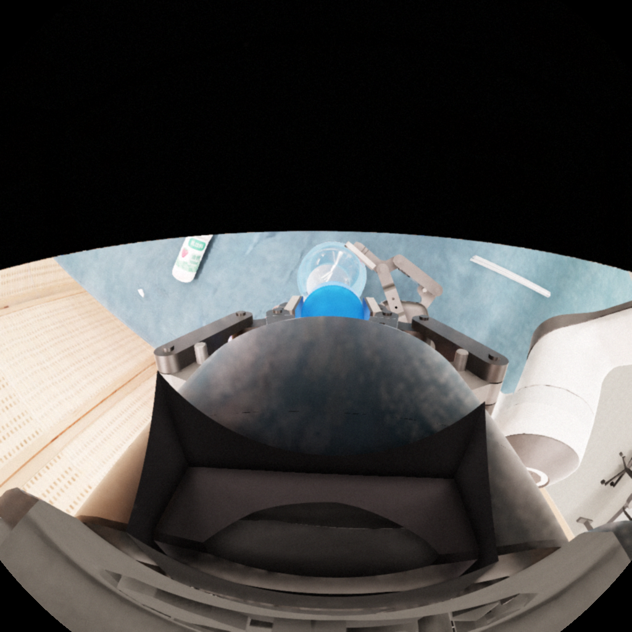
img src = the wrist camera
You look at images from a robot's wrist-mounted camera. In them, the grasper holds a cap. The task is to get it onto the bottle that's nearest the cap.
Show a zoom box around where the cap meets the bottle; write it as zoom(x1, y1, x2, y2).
zoom(290, 240, 420, 370)
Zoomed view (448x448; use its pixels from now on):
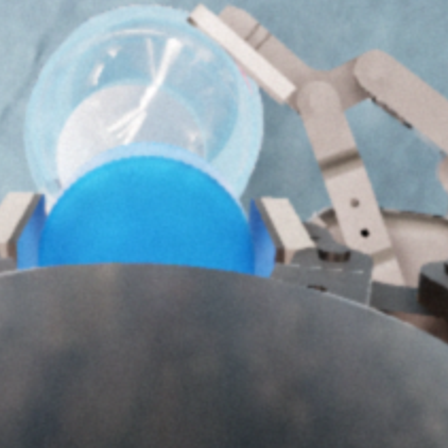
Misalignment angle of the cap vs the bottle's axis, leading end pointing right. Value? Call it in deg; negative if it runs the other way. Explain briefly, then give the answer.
Leading end at (147, 242)
10 mm back along its center line: (146, 254)
If it were straight, that would be at (145, 254)
The difference has a component of 1.3 px right
At about 5.24 px/mm, that's 1.3 / 5.24 = 0.2 mm
Its back end leans asin(0.2 / 10) = 1° that way, so its leading end points left
Answer: -1
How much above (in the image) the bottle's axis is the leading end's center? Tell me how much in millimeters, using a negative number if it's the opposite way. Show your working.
Leading end at (147, 242), bottle at (131, 159)
Gap along the axis ≈ 24.6 mm
Pushed straight on, it lands at (151, 216)
Its miss has a component of 56.5 px down in the image
Scale that way ≈ 4.39 px/mm
Offset = 56.5 / 4.39 = 12.9 mm
Answer: -12.9
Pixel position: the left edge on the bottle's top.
(55, 158)
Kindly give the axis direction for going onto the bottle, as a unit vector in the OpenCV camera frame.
[0.09, -0.25, 0.96]
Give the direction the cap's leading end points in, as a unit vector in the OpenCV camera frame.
[0.07, -0.25, 0.97]
